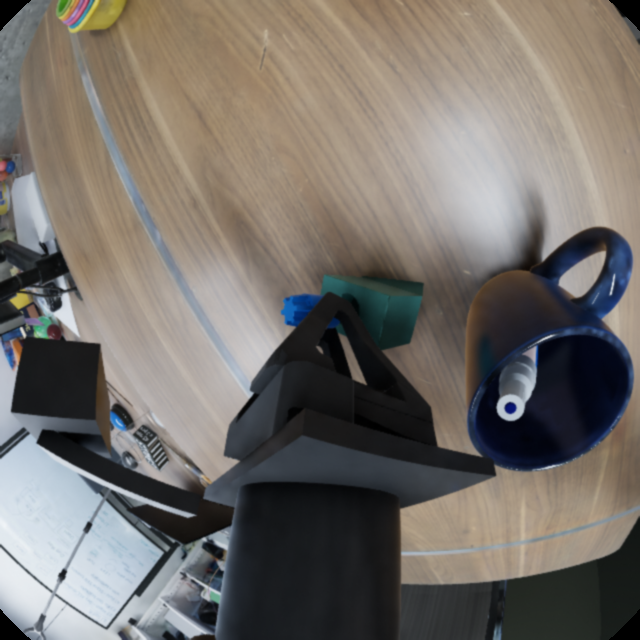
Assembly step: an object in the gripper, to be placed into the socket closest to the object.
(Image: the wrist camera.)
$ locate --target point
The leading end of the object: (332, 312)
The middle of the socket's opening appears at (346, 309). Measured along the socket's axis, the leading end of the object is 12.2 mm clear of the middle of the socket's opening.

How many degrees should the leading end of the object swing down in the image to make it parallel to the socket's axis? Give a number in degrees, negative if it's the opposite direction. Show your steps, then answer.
Leading end at (332, 312)
20 mm back along its center line: (302, 310)
If it were straight, that would be at (305, 313)
The difference has a component of 3.1 px up in the image
At about 1.95 px/mm, that's 3.1 / 1.95 = 1.6 mm
Its rear end leans asin(1.6 / 20) = 5° that way, so its leading end points down in the image
=> -5

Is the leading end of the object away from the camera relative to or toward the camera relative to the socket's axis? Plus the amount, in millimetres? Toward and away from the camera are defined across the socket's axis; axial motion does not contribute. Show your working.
Leading end at (332, 312), socket at (346, 309)
Gap along the axis ≈ 12.2 mm
Pushed straight in, it lands at (346, 311)
Its miss has a component of 0.4 px toward the camera
Scale that way ≈ 1.28 px/mm
Offset = 0.4 / 1.28 = 0.3 mm
=> toward, 0.3 mm

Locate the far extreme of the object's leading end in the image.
(322, 312)

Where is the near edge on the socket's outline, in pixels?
(359, 309)

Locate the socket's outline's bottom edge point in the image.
(347, 326)

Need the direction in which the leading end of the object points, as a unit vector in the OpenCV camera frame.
[0.79, 0.02, 0.61]

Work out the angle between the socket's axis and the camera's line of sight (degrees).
41°

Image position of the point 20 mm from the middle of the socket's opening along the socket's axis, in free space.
(321, 311)

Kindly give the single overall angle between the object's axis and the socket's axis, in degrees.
7°
